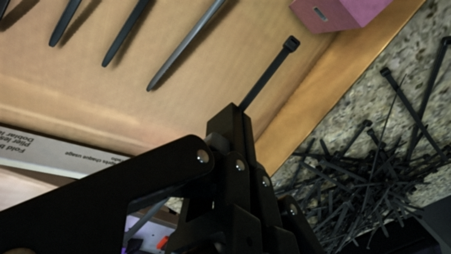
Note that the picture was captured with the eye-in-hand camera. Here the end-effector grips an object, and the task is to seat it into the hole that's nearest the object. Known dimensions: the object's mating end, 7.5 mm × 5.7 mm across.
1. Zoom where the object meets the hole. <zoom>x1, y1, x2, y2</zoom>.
<zoom>250, 0, 350, 100</zoom>
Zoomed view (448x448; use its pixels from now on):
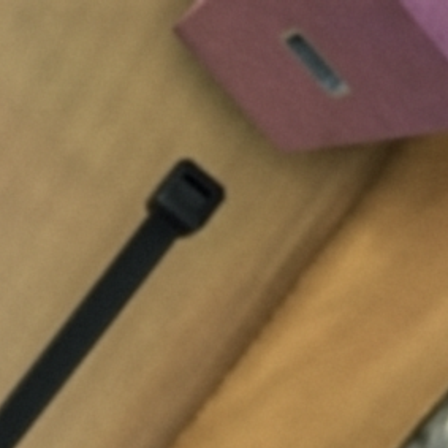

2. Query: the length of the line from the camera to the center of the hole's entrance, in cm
13.8 cm

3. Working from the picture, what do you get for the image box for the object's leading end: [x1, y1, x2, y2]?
[175, 149, 232, 200]

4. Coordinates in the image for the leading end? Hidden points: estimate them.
[203, 175]

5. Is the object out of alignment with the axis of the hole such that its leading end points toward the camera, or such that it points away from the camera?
Away

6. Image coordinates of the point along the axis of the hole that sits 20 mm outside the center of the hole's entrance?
[182, 197]

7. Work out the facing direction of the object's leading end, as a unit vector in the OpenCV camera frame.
[0.64, -0.75, -0.16]

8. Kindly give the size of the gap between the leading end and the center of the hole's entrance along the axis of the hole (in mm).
16.8

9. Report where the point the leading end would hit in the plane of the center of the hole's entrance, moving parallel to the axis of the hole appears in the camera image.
[317, 60]

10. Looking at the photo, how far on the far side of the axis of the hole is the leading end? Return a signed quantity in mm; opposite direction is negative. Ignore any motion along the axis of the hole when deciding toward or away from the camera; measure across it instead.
-1.6

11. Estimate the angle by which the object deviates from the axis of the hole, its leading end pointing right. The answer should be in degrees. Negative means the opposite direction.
-4

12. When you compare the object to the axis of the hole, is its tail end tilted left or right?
Right
